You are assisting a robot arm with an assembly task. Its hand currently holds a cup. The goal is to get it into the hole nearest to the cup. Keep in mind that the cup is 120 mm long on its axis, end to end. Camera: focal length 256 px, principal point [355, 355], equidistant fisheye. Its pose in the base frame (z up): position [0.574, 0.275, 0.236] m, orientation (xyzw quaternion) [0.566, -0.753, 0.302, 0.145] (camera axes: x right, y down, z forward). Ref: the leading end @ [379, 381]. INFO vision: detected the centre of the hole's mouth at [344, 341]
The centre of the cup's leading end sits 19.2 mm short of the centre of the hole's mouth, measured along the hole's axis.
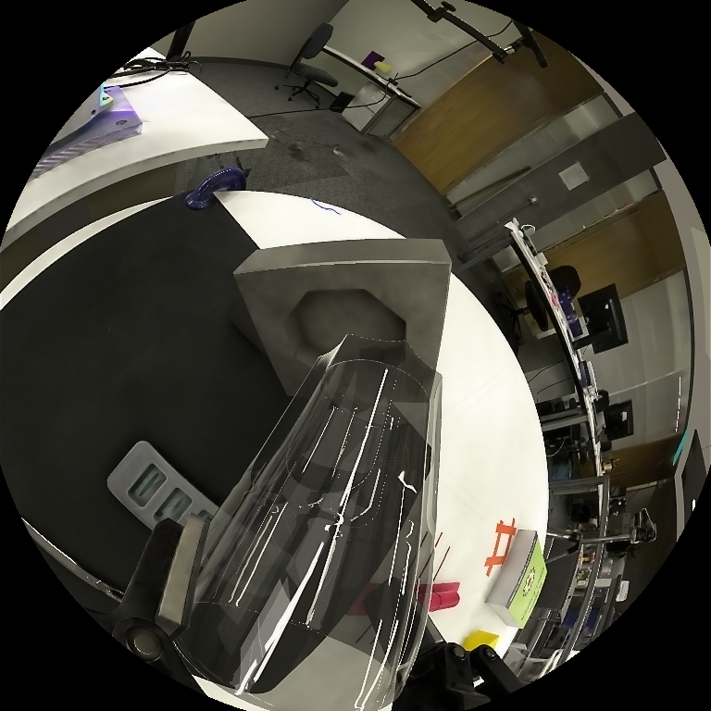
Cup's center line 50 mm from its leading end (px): [346, 483]
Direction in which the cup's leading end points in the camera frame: [0.29, -0.69, 0.66]
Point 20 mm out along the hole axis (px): [337, 371]
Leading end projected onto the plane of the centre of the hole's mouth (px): [381, 352]

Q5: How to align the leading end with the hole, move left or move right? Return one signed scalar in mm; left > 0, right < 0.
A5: +20

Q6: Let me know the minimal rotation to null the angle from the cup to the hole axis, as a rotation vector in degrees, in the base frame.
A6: [5, 3, 7]

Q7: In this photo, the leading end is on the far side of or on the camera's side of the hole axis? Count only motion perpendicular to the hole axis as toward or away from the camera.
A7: Far side

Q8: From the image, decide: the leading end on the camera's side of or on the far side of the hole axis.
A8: Far side

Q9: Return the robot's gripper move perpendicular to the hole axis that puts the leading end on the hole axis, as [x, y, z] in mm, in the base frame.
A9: [10.9, 14.8, -7.7]

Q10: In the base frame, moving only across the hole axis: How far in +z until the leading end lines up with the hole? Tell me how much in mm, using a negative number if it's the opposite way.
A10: -8

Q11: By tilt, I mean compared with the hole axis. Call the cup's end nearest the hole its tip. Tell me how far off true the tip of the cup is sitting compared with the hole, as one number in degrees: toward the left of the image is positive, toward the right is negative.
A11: -9°

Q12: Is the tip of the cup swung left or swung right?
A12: It's swung right.

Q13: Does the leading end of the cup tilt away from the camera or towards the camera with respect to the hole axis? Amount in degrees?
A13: Towards, 1 deg
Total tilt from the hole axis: 9 deg
